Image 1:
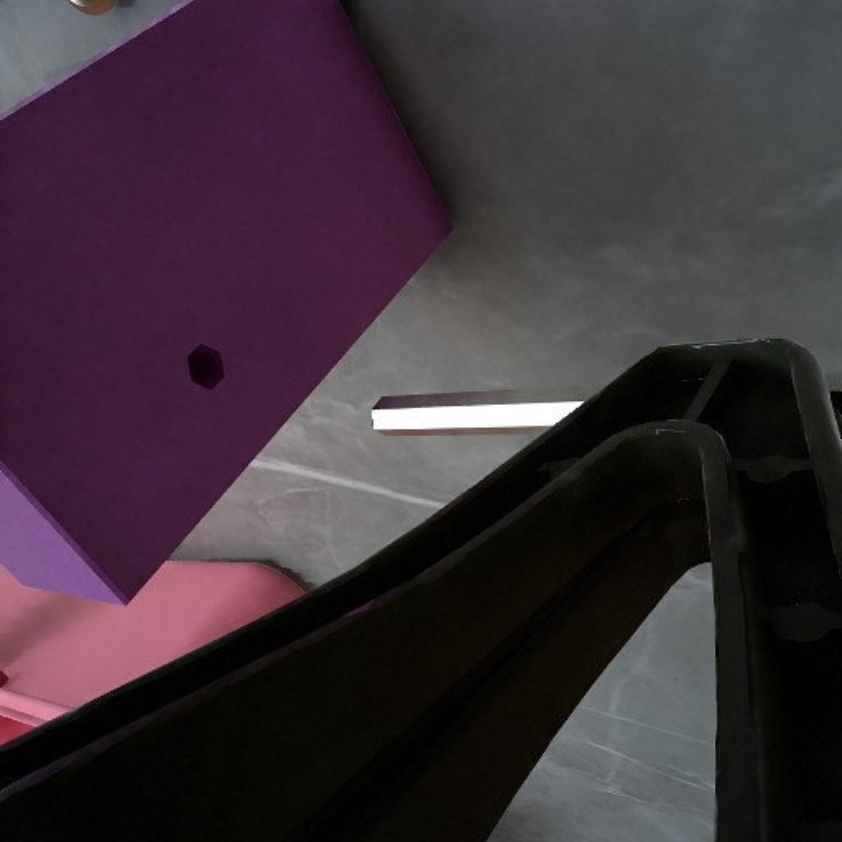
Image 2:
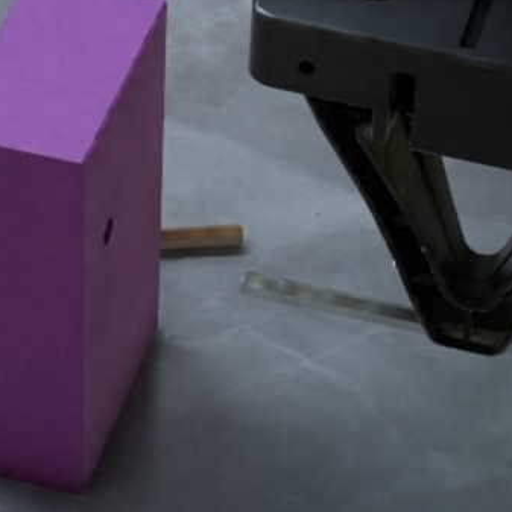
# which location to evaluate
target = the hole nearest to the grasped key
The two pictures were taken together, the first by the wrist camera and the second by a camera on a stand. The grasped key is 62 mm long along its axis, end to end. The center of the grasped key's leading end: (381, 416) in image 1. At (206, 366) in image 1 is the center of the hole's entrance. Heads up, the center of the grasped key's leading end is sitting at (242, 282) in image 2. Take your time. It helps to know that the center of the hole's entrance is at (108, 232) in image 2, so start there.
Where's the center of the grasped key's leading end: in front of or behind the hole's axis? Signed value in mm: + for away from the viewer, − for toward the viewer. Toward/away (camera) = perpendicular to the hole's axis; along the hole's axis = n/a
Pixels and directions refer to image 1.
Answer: 3
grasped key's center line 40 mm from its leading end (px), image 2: (459, 331)
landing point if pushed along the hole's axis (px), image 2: (95, 249)
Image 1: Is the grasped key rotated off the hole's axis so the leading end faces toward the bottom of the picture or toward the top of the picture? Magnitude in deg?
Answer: up, 1 degree
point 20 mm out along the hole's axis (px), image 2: (211, 254)
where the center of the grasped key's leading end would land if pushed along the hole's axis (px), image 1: (228, 422)
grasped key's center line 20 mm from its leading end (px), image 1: (529, 413)
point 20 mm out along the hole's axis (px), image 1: (309, 355)
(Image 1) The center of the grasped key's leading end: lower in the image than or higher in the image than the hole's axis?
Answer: lower
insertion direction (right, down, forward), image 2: [-0.95, -0.20, 0.23]
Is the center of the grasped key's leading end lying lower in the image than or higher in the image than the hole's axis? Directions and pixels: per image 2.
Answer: lower
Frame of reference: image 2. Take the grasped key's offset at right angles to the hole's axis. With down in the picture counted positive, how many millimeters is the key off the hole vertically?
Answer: 4 mm
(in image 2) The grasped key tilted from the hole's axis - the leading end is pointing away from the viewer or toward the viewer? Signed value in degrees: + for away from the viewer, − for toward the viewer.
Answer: 1
